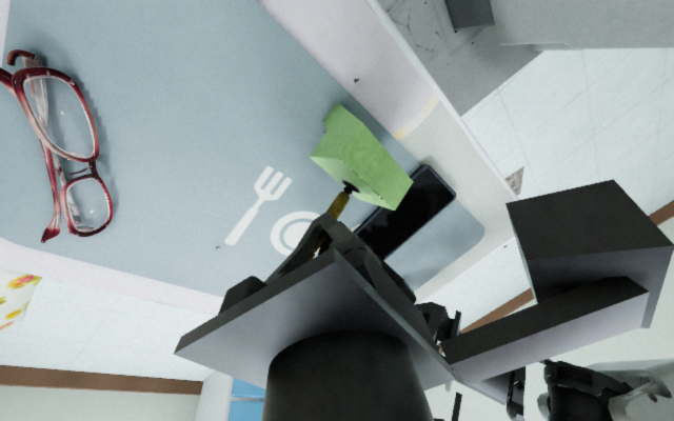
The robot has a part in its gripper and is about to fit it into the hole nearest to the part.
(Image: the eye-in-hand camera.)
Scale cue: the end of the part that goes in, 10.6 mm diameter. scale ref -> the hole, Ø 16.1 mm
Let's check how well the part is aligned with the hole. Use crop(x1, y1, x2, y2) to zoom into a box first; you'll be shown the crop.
crop(280, 140, 390, 250)
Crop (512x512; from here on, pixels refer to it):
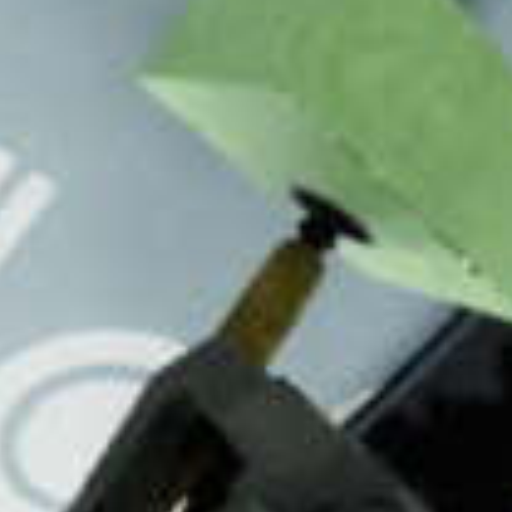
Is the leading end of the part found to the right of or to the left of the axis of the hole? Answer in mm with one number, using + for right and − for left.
0
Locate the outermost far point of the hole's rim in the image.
(325, 224)
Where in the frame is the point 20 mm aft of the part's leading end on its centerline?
(266, 310)
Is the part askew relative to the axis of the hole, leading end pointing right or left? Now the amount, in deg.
1° left
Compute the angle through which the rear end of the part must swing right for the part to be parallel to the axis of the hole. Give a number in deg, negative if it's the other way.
-1
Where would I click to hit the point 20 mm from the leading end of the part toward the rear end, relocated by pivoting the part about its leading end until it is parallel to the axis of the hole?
(259, 319)
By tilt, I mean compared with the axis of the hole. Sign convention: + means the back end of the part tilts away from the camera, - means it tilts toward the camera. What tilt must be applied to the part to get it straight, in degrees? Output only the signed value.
+21
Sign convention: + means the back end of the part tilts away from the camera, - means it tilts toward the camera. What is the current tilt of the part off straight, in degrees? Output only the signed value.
-21
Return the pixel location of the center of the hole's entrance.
(330, 216)
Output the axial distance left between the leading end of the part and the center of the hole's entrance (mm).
1
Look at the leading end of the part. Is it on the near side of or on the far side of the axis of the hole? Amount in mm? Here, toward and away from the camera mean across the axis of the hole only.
Can't tell exactly from this view: somewhere between 4 mm to the far side and 21 mm to the far side. I'd look again from closer, or from another side.
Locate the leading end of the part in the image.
(320, 230)
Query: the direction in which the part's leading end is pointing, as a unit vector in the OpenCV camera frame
[0.49, -0.75, 0.45]
